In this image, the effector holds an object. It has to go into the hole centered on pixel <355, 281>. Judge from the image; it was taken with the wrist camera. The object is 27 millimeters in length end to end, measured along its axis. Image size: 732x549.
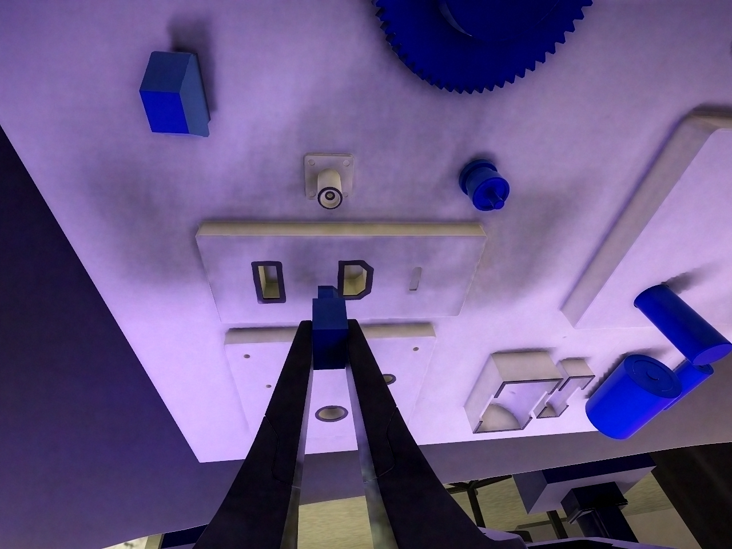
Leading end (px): (327, 301)
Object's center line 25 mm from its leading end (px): (329, 346)
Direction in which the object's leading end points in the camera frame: [-0.12, -0.59, 0.80]
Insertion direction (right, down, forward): [-0.11, -0.65, 0.75]
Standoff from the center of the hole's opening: 11.7 mm
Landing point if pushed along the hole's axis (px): (326, 282)
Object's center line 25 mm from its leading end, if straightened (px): (329, 350)
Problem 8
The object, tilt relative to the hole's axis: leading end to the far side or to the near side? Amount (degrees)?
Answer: Far side, 5°
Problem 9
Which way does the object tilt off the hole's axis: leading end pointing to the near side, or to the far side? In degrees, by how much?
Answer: Far side, 5°
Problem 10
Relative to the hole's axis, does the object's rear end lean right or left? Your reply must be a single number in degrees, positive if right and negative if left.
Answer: +1
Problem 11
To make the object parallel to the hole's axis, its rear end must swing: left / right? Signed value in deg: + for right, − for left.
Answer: -1
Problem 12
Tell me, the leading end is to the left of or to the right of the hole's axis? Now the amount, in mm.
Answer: Left, 12.5 mm
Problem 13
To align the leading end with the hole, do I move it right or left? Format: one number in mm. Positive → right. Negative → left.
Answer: +12.5
